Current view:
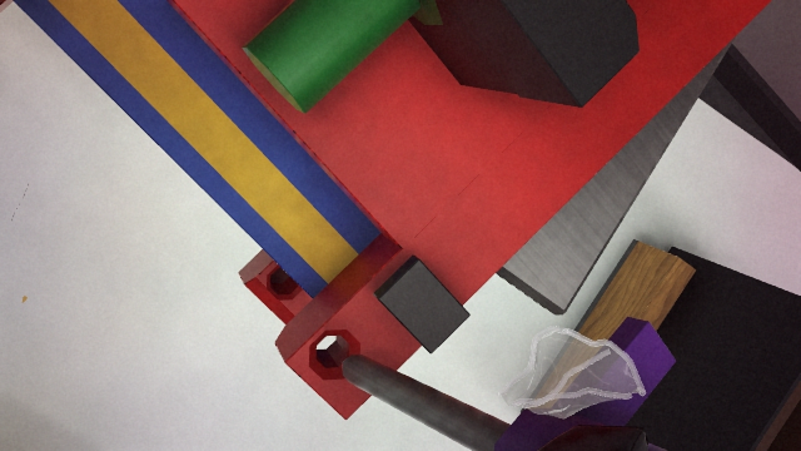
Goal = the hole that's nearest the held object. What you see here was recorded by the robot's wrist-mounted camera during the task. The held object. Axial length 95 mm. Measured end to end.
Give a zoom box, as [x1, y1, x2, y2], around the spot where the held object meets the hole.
[270, 291, 430, 451]
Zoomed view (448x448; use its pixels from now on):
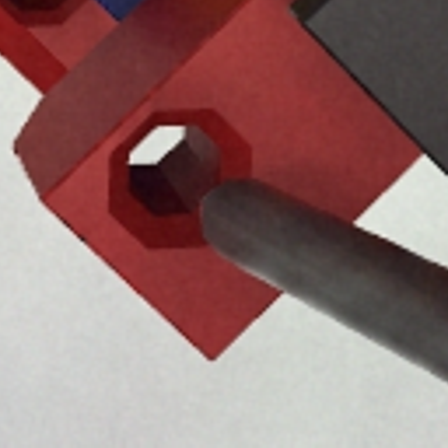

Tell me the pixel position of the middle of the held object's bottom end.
(212, 204)

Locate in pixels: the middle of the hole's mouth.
(180, 179)

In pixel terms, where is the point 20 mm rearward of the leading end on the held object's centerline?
(328, 263)

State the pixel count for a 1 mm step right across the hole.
12.6

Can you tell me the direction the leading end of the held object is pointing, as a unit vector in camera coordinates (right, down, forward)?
[-0.46, -0.07, 0.88]

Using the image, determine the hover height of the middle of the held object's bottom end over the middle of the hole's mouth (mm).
2 mm

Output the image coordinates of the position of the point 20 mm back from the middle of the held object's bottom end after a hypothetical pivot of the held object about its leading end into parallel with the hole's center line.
(283, 305)

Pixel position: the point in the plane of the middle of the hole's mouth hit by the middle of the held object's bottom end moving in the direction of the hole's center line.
(207, 196)

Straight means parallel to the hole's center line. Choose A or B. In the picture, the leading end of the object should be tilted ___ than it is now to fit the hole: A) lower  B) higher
B

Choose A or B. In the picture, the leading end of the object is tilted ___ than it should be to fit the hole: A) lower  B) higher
A

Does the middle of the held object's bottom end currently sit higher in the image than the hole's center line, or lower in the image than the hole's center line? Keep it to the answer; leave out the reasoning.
lower

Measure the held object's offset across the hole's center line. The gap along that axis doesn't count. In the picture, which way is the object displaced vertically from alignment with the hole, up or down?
Down

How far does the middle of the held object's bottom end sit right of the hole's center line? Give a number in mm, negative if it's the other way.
2

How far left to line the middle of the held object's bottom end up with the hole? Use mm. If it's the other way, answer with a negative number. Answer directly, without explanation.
2

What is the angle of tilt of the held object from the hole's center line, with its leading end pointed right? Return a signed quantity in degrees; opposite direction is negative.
-10

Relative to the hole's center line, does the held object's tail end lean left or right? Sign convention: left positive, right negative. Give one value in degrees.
-10
